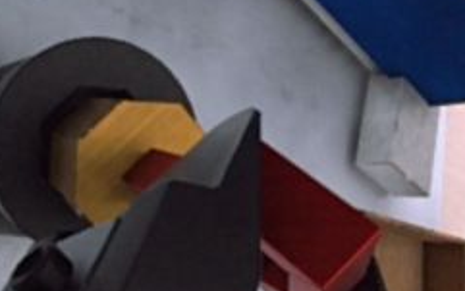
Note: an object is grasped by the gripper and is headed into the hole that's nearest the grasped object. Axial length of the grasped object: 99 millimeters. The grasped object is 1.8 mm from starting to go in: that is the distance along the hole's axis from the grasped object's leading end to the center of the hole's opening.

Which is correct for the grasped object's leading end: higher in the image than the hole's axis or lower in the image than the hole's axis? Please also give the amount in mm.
Lower, 2.5 mm
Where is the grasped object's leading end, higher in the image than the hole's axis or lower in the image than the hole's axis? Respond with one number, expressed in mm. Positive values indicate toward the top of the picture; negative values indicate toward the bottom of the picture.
-2.5
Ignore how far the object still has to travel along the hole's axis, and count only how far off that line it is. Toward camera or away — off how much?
2.5 mm away from the camera.
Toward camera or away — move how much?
2.5 mm toward the camera.
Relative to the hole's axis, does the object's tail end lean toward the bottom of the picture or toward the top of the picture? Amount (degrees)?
Down, 4°
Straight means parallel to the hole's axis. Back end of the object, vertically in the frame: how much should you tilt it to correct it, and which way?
4°, up
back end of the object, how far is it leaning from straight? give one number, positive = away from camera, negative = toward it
-3°
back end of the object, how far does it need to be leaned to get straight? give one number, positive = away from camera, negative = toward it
+3°
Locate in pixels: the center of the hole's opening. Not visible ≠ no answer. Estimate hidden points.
(99, 148)
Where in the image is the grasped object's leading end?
(109, 159)
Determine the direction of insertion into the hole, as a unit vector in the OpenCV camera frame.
[-0.29, -0.03, 0.96]
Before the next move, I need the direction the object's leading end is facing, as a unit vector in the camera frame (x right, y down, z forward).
[-0.22, -0.09, 0.97]
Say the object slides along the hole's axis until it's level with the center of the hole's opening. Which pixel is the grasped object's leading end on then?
(106, 159)
